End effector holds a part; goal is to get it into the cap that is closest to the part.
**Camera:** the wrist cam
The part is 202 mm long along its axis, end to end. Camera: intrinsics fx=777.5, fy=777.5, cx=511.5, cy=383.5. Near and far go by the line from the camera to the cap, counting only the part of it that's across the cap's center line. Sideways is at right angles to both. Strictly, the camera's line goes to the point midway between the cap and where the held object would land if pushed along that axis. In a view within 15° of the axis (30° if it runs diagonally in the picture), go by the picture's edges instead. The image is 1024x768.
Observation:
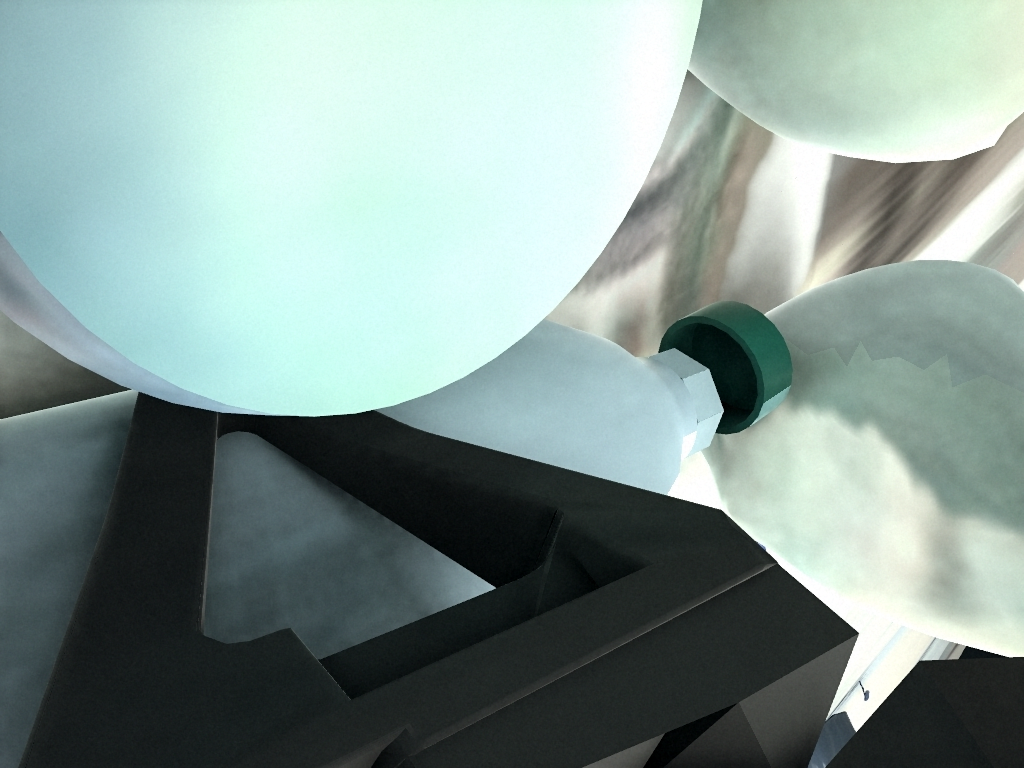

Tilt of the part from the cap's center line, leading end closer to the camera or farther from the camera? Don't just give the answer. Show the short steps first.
If it were straight, the part would be seen about 46° from end-on
It's seen about 39° from end-on
Its rear end leans 46 - 39 = 7° closer to the camera, so its leading end points farther from the camera
Answer: Farther
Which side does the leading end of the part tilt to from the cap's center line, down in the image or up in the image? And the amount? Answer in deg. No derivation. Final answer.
5° down
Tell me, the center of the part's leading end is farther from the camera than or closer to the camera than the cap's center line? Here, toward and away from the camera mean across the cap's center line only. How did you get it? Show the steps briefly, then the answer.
Leading end at (675, 401), cap at (708, 376)
Gap along the axis ≈ 11.9 mm
Pushed straight in, it lands at (703, 384)
Its miss has a component of 8.7 px farther from the camera
Scale that way ≈ 2.74 px/mm
Offset = 8.7 / 2.74 = 3.2 mm
Answer: Farther
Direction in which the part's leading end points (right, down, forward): [0.73, -0.23, 0.65]
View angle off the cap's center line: 43°
